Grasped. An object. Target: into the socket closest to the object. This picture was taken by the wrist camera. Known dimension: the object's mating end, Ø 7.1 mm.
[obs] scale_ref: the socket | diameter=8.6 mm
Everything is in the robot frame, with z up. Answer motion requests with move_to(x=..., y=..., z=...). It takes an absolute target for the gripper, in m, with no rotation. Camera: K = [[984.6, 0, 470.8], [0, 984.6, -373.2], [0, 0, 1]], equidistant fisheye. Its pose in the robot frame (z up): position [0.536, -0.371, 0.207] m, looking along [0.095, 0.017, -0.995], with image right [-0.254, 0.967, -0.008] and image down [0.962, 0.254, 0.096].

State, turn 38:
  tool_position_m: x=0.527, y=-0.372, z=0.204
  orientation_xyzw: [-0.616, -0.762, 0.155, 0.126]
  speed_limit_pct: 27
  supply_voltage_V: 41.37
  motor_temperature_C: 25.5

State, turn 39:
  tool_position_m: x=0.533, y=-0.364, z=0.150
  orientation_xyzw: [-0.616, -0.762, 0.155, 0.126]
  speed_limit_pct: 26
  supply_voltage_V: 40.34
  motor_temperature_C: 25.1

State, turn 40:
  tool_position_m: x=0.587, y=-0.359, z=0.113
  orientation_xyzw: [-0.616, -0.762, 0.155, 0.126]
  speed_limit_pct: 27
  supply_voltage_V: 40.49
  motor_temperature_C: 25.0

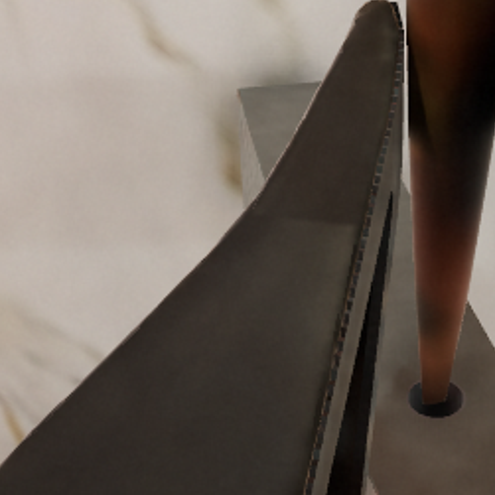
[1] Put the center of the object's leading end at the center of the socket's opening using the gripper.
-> move_to(x=0.588, y=-0.358, z=0.111)
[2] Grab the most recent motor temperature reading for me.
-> 25.0 C
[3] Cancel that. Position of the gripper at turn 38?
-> x=0.527, y=-0.372, z=0.204
